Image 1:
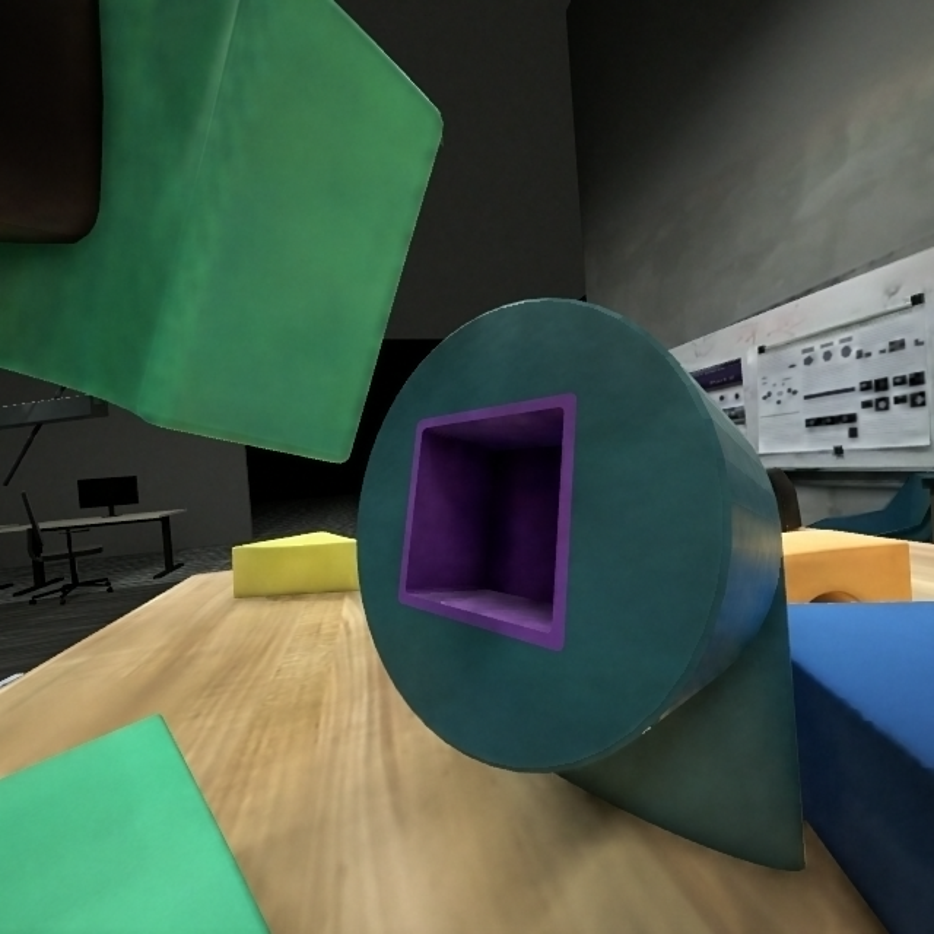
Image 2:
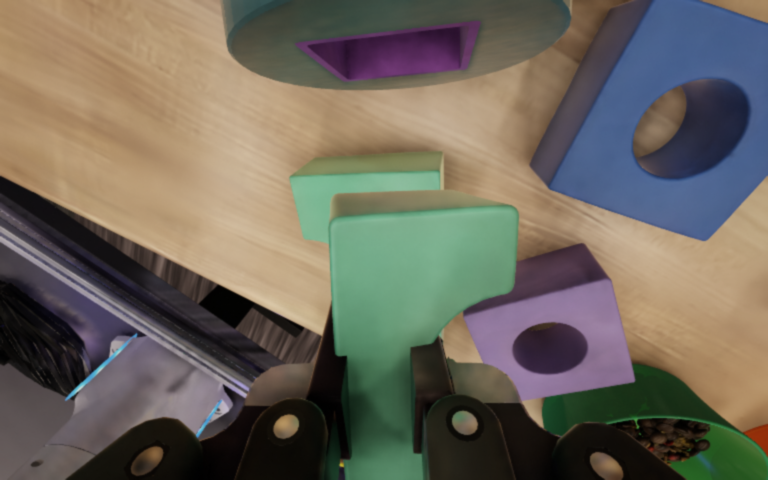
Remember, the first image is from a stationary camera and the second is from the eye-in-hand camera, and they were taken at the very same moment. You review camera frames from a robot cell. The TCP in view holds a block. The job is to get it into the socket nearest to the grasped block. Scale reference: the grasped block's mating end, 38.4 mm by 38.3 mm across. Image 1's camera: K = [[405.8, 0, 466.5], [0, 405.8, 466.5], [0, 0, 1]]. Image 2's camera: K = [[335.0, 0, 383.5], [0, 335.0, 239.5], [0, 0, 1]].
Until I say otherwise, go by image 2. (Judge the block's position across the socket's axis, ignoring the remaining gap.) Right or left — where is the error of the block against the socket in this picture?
Right

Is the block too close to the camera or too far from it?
Too close
